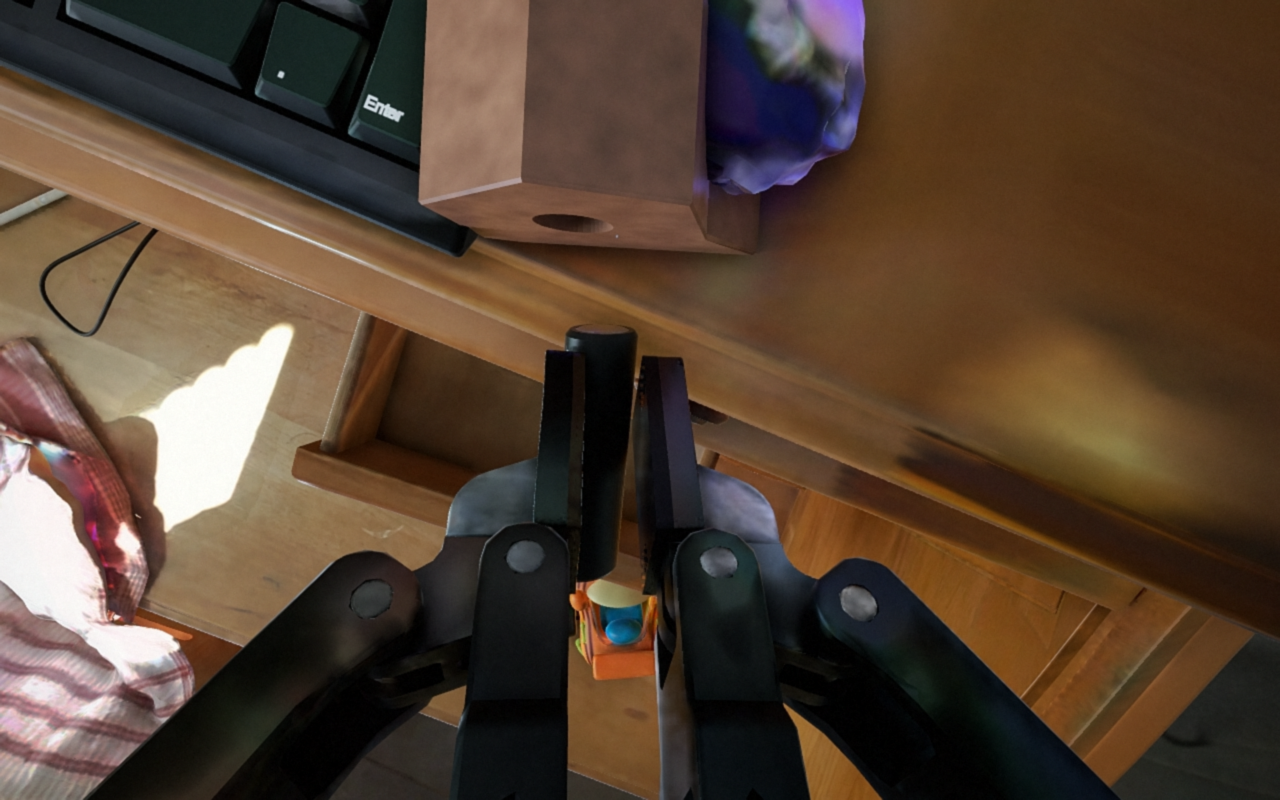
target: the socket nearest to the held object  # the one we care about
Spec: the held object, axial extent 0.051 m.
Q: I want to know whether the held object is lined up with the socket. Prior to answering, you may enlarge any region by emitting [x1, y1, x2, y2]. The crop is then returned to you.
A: [300, 170, 930, 800]
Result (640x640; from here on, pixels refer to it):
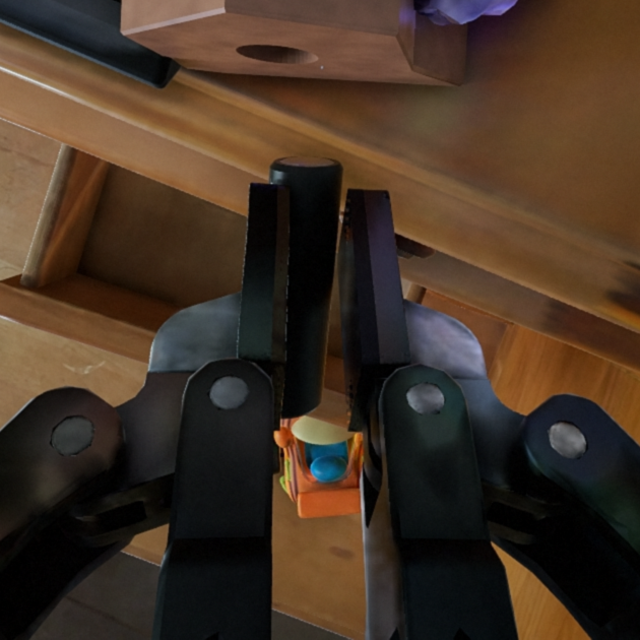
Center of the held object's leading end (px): (307, 160)
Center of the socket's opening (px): (277, 54)
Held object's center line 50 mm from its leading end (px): (295, 407)
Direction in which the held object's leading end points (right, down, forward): [0.06, -0.96, -0.26]
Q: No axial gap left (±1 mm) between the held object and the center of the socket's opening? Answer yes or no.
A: No
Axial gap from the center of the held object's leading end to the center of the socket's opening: 19 mm
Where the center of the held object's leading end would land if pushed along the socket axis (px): (312, 54)
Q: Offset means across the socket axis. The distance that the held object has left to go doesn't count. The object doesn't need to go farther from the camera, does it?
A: Yes, it does.
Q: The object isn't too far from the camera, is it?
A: No, it isn't.
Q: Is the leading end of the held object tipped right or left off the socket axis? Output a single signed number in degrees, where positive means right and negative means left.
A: 0
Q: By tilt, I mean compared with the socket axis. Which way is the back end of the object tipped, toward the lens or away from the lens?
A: Away from the lens
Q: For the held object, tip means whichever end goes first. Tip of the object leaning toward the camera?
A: Yes
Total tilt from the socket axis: 14°
